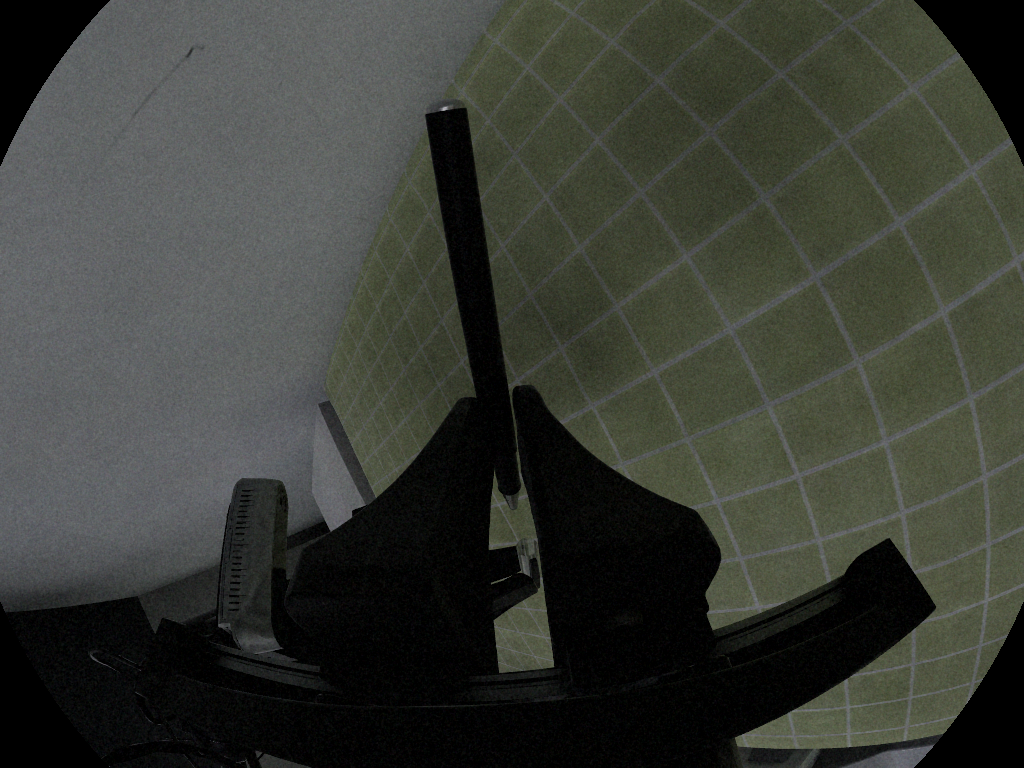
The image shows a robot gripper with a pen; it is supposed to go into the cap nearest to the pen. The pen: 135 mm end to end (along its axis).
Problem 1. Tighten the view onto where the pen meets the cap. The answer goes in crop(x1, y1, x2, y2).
crop(450, 450, 580, 580)
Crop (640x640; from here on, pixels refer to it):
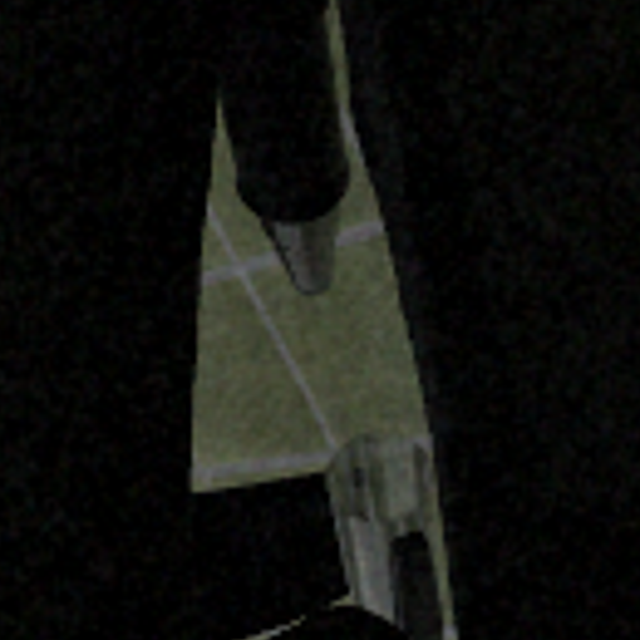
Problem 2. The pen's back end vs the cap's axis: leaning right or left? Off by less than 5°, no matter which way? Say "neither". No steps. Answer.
neither
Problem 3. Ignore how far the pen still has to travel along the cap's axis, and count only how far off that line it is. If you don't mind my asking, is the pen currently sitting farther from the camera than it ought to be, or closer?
farther
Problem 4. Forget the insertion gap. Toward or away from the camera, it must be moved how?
Toward the camera
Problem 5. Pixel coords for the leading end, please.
(313, 281)
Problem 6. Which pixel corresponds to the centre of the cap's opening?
(379, 476)
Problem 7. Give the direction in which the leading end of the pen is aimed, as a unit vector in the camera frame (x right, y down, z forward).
[0.10, 0.75, 0.66]
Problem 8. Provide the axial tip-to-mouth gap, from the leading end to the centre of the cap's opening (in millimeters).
31
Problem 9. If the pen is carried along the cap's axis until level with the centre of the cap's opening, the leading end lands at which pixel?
(341, 445)
